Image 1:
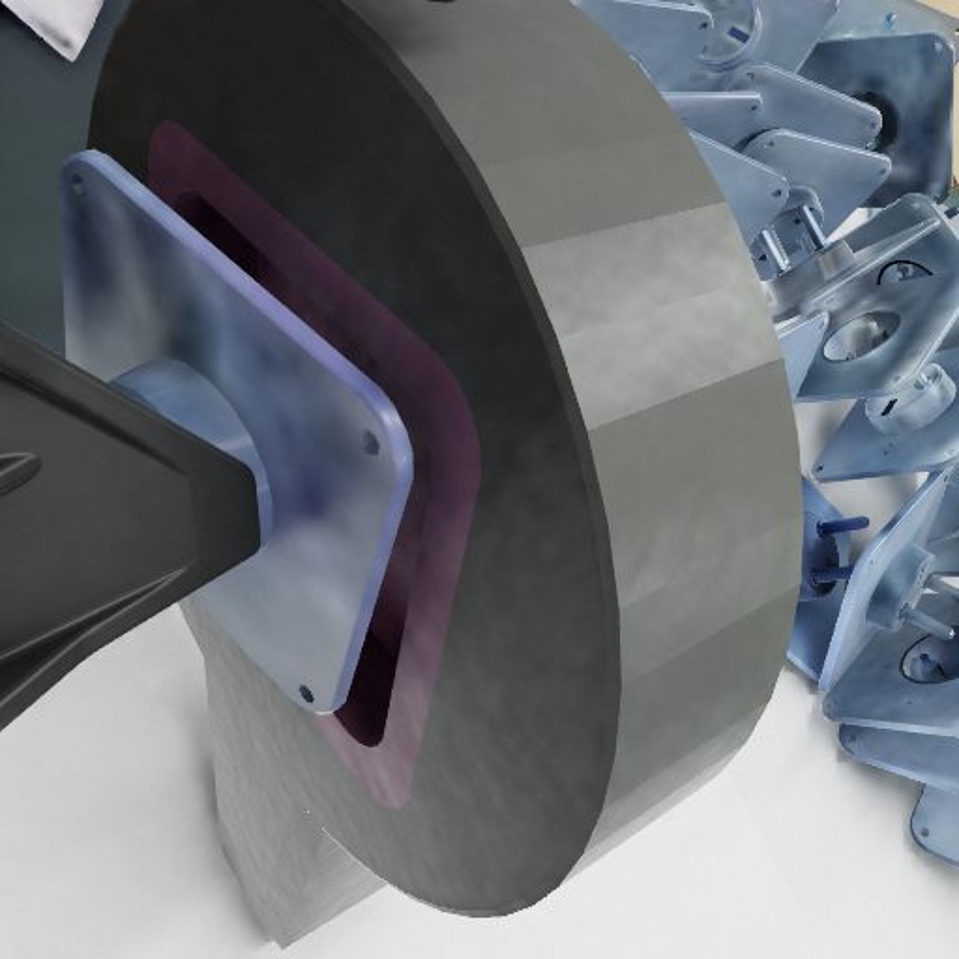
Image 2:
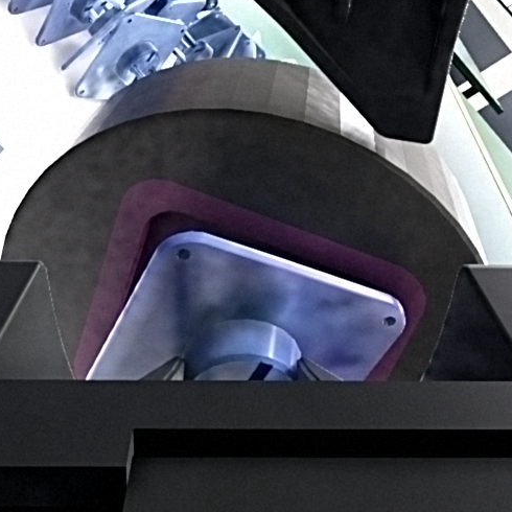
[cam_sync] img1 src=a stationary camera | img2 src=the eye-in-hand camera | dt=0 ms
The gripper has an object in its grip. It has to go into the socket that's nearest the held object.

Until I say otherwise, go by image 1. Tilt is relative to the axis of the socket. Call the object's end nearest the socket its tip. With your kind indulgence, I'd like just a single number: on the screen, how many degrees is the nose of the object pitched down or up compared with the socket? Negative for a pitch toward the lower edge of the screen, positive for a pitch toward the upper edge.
+9.2°

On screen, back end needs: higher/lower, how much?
Higher, 9.2°

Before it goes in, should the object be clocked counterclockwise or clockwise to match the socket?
counterclockwise

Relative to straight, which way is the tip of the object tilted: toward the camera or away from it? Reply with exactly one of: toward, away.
away

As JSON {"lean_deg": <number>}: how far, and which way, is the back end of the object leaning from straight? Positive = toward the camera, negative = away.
{"lean_deg": 6.2}

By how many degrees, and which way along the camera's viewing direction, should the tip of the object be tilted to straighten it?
6.2° toward the camera

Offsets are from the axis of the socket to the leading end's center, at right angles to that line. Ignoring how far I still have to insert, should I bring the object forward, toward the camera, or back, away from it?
I should bring it back.

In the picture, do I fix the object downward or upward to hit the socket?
Fix it downward in the picture.

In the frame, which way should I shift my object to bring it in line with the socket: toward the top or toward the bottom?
bottom
